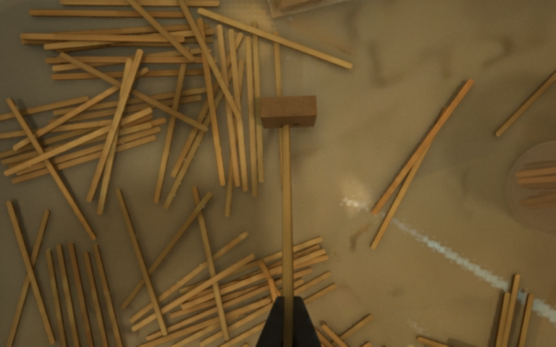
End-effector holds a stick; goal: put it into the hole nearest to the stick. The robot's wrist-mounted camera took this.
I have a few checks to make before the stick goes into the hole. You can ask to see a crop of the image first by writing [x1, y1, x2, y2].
[240, 90, 340, 190]
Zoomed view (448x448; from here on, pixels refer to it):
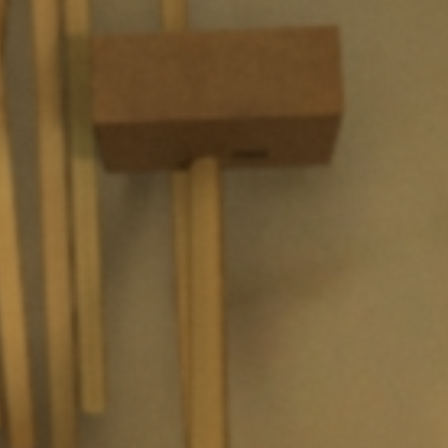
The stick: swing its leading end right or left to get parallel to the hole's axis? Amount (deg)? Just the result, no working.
0°
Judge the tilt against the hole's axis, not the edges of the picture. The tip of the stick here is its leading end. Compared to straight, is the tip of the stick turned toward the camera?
No
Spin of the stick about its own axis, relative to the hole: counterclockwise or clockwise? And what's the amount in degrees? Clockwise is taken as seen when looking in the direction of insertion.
Can't tell exactly from this view: probably between 9° clockwise and 39° counterclockwise. I'd look again from closer, or from another side.
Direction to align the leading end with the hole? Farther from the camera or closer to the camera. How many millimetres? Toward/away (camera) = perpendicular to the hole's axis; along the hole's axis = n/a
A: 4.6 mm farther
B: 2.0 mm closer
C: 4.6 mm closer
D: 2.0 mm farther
A
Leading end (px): (205, 160)
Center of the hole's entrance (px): (251, 154)
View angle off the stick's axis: 40°
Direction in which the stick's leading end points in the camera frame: [0.01, -0.78, 0.63]
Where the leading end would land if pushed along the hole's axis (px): (204, 144)
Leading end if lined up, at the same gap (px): (251, 169)
